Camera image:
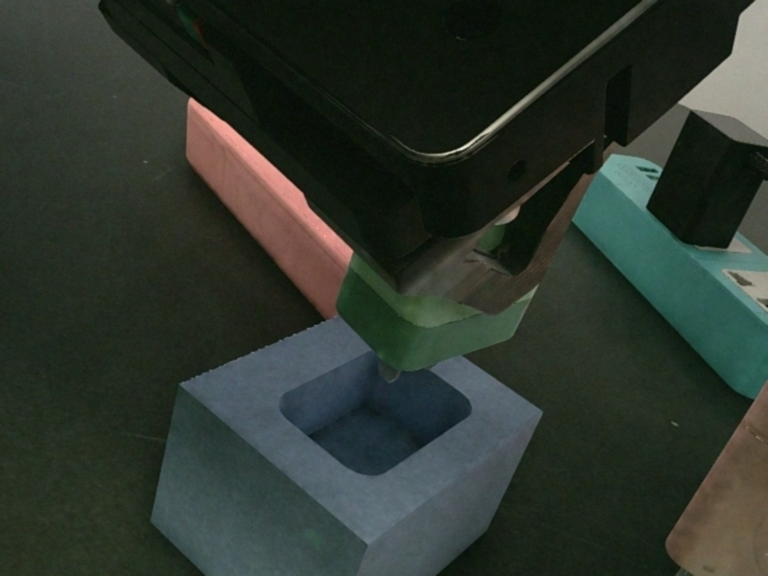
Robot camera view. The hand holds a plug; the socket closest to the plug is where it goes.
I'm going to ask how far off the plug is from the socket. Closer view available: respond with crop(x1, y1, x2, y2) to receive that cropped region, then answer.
crop(250, 170, 600, 520)
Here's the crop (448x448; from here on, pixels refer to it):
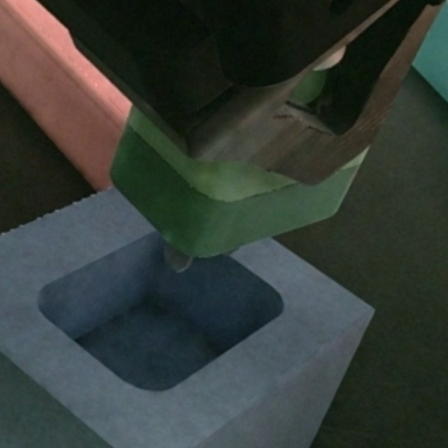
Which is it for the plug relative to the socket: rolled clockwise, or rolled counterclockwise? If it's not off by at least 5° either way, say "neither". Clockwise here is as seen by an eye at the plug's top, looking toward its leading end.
clockwise
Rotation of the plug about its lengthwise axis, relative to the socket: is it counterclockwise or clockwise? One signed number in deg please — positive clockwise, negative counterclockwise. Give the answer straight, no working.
10
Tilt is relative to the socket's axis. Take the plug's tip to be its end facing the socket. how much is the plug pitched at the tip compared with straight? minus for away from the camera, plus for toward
-3°
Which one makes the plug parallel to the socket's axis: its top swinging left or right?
left
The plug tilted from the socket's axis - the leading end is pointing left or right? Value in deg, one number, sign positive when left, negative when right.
2
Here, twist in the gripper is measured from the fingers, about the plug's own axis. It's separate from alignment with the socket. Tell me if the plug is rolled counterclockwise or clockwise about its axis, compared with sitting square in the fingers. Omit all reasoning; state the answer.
clockwise
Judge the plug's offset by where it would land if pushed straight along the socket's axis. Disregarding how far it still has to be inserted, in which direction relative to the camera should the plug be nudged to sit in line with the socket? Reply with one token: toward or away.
toward
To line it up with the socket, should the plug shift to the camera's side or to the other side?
the camera's side
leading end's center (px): (197, 257)
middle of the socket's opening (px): (165, 300)
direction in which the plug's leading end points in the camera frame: [-0.30, 0.79, 0.54]
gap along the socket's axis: 6.0 mm
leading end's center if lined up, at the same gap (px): (174, 275)
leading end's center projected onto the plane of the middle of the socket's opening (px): (188, 282)
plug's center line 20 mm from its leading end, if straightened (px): (229, 170)
